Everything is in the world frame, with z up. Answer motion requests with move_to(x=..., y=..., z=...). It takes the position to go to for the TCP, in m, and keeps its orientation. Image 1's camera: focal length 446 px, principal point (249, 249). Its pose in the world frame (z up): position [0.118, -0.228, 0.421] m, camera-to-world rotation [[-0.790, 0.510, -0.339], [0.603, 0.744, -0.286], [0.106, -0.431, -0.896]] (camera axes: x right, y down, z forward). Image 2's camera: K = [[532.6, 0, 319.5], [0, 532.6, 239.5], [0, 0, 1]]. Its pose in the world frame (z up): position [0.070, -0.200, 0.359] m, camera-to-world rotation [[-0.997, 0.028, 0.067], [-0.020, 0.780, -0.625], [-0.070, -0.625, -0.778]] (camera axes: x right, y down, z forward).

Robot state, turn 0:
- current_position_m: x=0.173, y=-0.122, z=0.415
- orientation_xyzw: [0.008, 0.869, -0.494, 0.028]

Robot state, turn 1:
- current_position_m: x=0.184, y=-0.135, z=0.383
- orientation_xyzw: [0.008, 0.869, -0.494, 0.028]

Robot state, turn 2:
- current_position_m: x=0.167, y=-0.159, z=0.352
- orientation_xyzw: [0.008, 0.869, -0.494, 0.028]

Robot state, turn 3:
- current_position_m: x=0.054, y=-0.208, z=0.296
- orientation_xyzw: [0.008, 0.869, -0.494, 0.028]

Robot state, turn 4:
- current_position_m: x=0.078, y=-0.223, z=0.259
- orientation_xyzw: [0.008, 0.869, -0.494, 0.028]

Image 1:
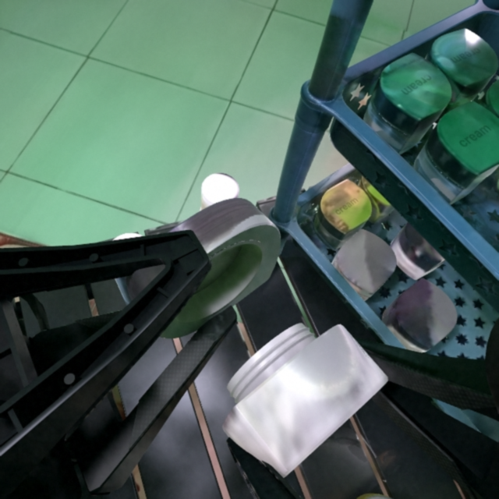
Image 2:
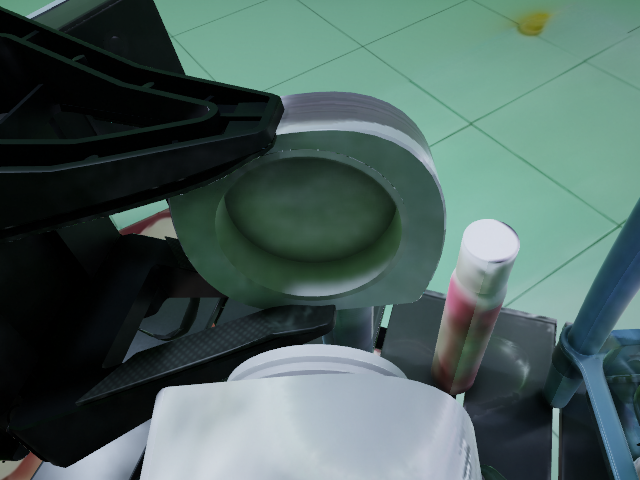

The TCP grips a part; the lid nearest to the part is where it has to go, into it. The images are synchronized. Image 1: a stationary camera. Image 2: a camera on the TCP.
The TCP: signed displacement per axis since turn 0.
x=-0.095, y=-0.101, z=-0.156

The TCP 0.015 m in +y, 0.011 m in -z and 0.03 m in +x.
move_to(x=0.108, y=-0.208, z=0.248)
